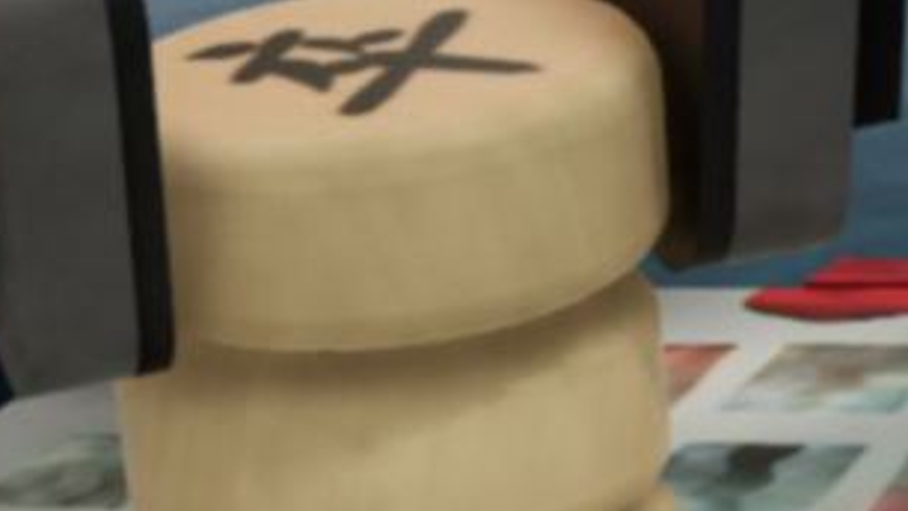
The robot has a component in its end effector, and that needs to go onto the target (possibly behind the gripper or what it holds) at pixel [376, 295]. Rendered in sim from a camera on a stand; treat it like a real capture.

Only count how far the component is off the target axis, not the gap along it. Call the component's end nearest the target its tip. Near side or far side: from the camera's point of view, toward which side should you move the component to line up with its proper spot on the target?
Far side

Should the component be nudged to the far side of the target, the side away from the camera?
Yes

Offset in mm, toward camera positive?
4 mm

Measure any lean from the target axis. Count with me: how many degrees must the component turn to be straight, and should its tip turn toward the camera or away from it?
6 degrees, toward the camera.

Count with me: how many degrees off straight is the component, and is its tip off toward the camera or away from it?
6 degrees, away from the camera.

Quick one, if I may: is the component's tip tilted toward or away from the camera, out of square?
Away
